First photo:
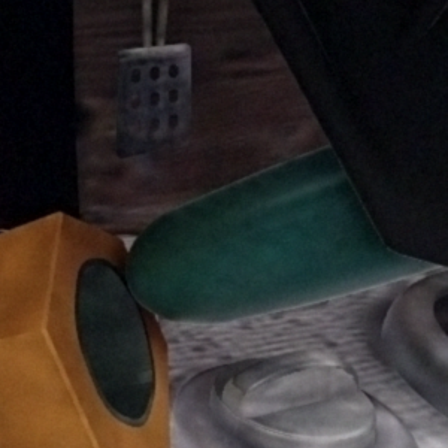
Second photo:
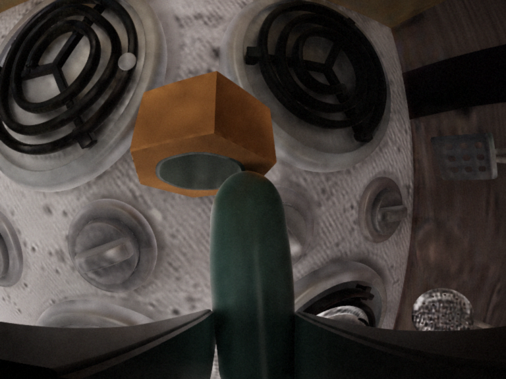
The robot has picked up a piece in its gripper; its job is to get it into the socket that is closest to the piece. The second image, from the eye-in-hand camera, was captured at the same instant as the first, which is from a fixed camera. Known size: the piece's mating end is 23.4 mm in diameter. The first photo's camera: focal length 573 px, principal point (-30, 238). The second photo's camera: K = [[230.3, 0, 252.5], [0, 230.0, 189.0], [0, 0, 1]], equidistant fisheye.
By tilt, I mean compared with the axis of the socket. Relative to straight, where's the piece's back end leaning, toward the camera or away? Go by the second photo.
It's leaning toward the camera.
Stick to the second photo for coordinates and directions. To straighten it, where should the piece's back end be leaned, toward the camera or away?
It should be leaned away from the camera.
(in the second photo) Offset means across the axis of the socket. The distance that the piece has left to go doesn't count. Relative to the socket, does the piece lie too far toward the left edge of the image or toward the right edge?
It lies too far toward the right edge.
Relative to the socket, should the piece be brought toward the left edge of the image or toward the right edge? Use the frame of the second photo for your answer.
It should be brought toward the left edge.
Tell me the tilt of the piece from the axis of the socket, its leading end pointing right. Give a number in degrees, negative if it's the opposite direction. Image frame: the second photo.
0
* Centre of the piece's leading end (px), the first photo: (131, 285)
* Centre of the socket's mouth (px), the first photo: (118, 338)
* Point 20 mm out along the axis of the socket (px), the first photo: (230, 314)
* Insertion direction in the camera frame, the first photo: [-0.77, 0.29, 0.56]
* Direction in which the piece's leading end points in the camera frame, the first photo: [-0.74, 0.35, 0.58]
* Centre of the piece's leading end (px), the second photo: (245, 174)
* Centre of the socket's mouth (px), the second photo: (200, 174)
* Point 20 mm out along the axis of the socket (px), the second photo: (199, 233)
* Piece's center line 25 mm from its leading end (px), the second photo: (250, 249)
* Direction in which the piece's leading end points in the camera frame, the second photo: [-0.06, -0.91, 0.40]
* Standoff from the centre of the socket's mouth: 0.7 mm
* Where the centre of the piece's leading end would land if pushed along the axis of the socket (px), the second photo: (245, 172)
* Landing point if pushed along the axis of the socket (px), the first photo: (128, 286)
